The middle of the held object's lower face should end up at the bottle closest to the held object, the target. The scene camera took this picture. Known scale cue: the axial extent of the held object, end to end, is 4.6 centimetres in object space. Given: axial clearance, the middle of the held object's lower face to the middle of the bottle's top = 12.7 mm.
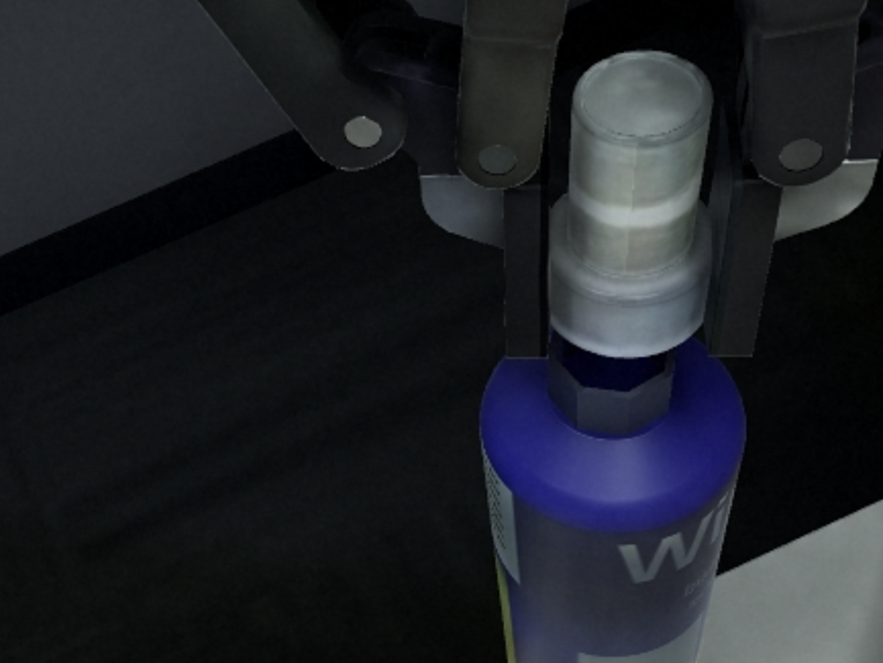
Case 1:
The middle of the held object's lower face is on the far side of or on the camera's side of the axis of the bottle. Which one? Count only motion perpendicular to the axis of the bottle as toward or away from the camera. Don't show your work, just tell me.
far side
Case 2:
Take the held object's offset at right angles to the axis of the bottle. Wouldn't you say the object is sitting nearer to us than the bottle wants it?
No
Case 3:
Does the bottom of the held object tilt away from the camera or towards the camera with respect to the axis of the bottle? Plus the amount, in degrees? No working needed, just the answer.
2° away
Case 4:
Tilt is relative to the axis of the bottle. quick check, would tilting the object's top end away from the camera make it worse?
no
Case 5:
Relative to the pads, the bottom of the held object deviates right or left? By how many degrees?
0°
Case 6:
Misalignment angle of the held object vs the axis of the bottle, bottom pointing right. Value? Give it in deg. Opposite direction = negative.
-1
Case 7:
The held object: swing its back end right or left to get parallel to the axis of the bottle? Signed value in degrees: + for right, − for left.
-1
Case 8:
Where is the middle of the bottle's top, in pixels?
(612, 347)
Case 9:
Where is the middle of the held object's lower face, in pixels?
(623, 290)
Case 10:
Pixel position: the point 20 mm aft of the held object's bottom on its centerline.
(630, 213)
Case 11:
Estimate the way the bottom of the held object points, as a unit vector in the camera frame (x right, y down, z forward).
[0.18, 0.55, 0.81]
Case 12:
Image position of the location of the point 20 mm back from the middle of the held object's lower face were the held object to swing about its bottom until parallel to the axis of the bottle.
(628, 210)
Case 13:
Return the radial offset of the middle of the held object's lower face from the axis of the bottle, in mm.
3.0
